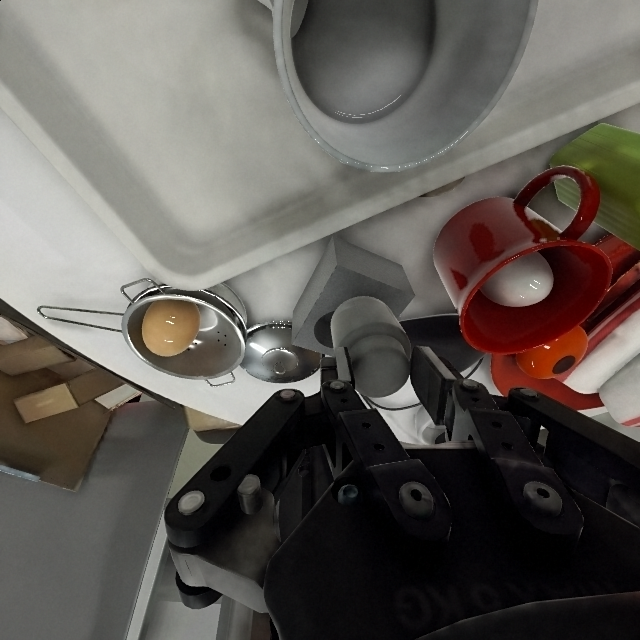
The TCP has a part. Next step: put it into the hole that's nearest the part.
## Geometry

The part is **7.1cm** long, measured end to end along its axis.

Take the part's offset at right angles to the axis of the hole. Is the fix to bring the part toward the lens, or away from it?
Away from the lens, 22.5 mm.
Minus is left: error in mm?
15.4 mm
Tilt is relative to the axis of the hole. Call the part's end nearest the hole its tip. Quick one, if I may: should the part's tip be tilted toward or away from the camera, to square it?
Toward
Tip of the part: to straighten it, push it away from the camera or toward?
Toward
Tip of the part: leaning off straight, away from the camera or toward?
Away
